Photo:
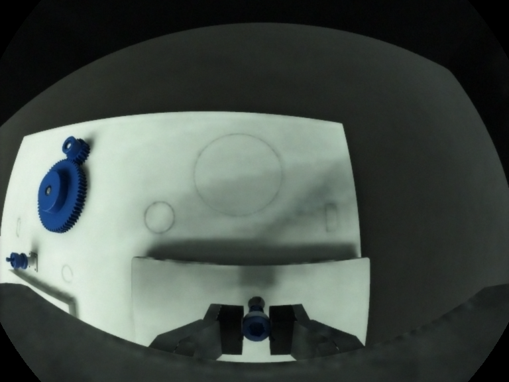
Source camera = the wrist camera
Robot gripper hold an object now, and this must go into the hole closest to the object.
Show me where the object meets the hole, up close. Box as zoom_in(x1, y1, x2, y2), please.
zoom_in(210, 240, 310, 340)
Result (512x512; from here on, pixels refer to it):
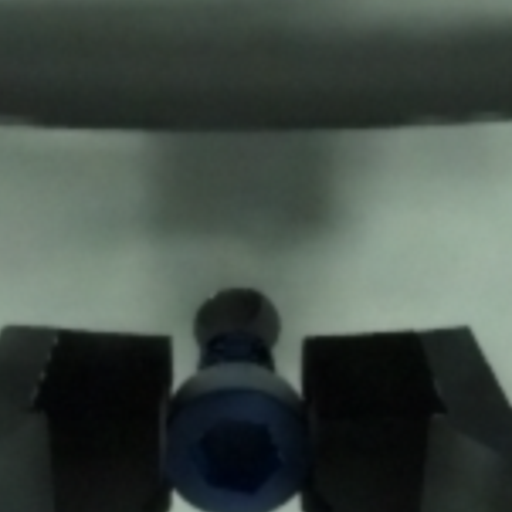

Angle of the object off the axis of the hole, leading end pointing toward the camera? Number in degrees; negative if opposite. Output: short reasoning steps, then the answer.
Leading end at [236, 363]
20 mm back along its center line: [234, 423]
If it were straight, that would be at [259, 426]
The difference has a component of 9.8 px toward the camera
At about 9.71 px/mm, that's 9.8 / 9.71 = 1.0 mm
Its tail end leans asin(1.0 / 20) = 3° that way, so its leading end points away from the camera
Answer: -3

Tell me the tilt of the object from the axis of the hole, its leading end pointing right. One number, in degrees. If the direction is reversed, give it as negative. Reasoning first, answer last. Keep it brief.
Leading end at [236, 363]
20 mm back along its center line: [234, 423]
If it were straight, that would be at [259, 426]
The difference has a component of 22.0 px left
At about 11.15 px/mm, that's 22.0 / 11.15 = 2.0 mm
Its tail end leans asin(2.0 / 20) = 6° that way, so its leading end points right
Answer: 6

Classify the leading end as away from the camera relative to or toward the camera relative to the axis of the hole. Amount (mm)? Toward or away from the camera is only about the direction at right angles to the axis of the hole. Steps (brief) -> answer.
Leading end at [236, 363], hole at [237, 327]
Gap along the axis ≈ 0.5 mm
Pushed straight in, it lands at [235, 361]
Its miss has a component of 31.8 px away from the camera
Scale that way ≈ 8.36 px/mm
Offset = 31.8 / 8.36 = 3.8 mm
Answer: Away, 3.8 mm

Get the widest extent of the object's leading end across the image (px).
76 px

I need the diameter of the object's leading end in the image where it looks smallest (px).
68 px

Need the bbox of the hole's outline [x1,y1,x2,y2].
[195, 289, 278, 365]

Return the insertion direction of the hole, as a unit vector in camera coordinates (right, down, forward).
[-0.09, 0.29, 0.95]

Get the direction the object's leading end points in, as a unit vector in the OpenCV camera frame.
[0.02, 0.31, 0.95]

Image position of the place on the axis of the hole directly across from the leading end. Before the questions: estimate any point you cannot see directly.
[237, 328]
